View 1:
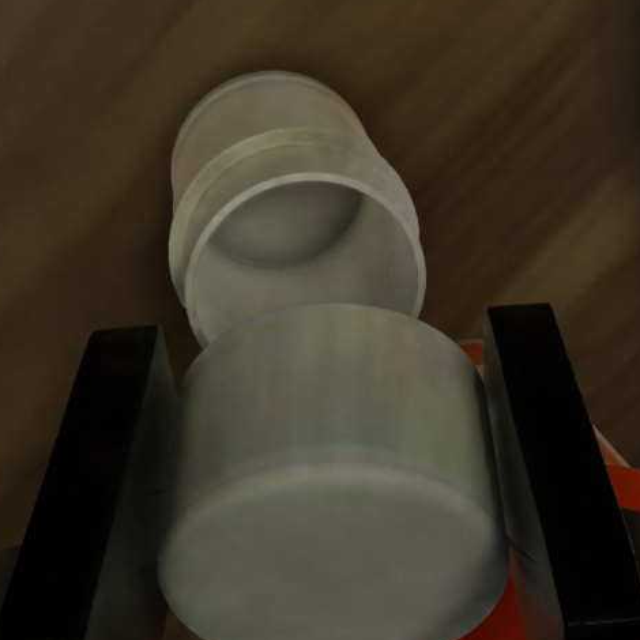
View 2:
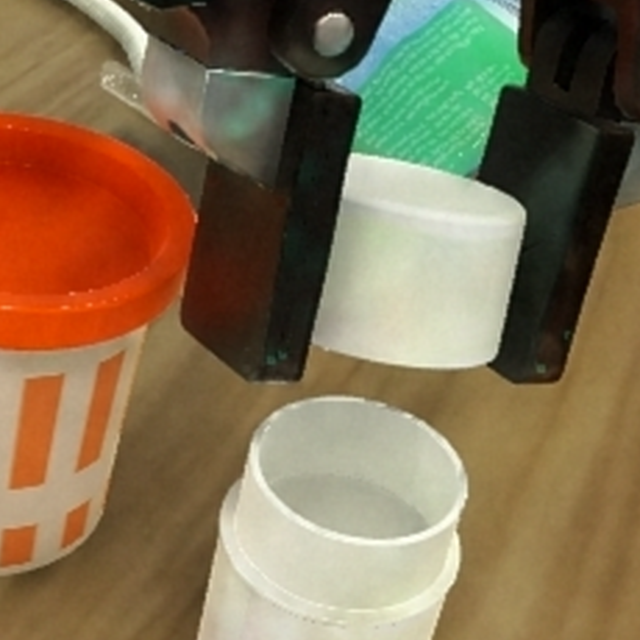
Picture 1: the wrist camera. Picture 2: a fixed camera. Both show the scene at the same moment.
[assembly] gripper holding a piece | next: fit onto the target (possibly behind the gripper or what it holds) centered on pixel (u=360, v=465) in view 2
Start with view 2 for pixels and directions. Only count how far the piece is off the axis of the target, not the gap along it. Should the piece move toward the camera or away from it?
toward
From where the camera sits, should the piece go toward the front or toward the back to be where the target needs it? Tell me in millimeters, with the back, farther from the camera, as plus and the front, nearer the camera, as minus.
-4.9 mm
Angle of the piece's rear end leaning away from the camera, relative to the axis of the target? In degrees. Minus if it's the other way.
+20
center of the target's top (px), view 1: x=308, y=289
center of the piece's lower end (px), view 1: x=331, y=413
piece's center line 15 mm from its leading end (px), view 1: x=333, y=539
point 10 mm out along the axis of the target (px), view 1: x=320, y=327
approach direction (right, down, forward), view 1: [-0.16, -0.32, 0.93]
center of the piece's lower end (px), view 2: x=375, y=327
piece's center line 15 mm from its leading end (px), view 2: x=398, y=216
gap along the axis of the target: 0.0190 m
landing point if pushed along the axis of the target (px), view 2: x=346, y=438
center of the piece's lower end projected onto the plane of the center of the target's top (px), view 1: x=307, y=330
